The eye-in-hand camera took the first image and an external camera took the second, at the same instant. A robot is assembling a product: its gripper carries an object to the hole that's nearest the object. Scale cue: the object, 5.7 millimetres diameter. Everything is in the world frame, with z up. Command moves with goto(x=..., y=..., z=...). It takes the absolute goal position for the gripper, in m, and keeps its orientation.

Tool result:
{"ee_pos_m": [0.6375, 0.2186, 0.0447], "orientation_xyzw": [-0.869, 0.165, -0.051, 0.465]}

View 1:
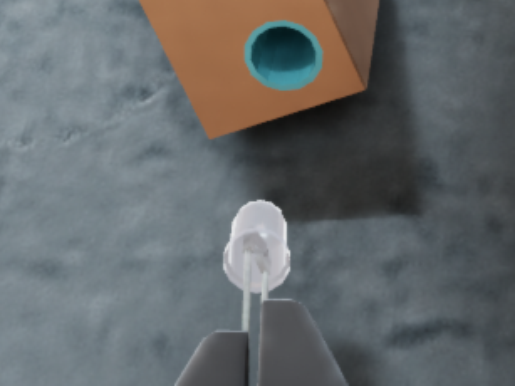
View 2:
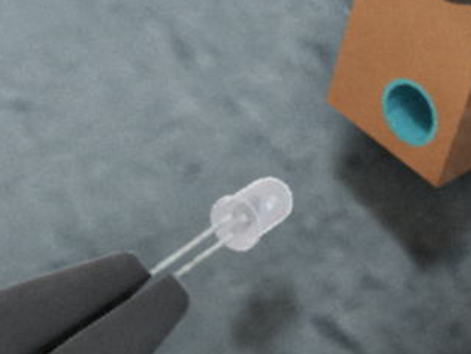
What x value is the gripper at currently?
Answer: 0.6375 m

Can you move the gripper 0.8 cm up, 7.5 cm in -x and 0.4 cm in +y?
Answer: goto(x=0.5625, y=0.2226, z=0.0527)
